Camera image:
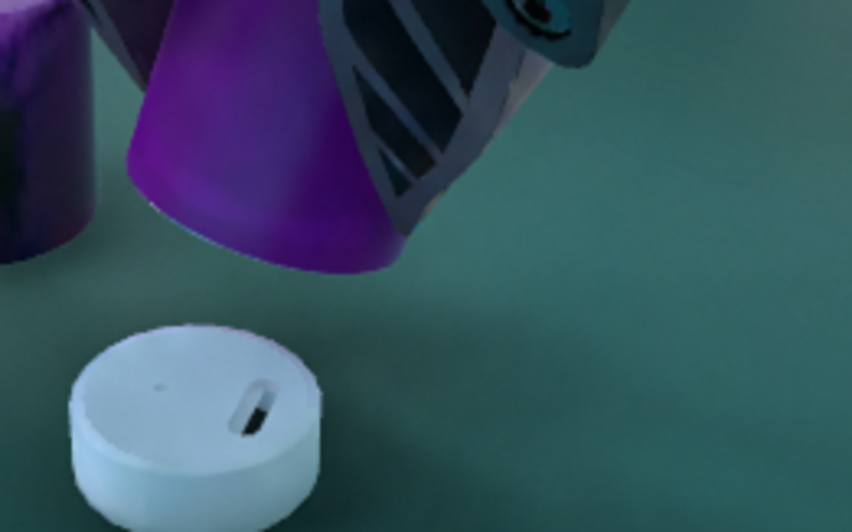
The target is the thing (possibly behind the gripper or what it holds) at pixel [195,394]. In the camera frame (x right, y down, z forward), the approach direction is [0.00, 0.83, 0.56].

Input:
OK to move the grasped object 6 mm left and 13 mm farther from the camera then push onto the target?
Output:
No. That move goes the wrong way. Tilt the grasped object's top 17.2 deg left and 8.3 deg closer to the camera, pivoting on its bottom. Move the grasped object 6 mm left and 13 mm closer to the camera. Then guide it straight on.
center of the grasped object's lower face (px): [265, 202]
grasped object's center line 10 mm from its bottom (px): [299, 106]
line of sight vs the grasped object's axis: 68.4 deg
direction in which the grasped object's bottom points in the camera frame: [-0.30, 0.86, 0.41]
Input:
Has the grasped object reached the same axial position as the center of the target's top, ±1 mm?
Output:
no
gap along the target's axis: 13 mm
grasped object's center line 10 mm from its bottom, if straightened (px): [267, 107]
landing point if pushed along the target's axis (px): [264, 314]
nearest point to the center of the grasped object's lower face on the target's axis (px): [194, 279]
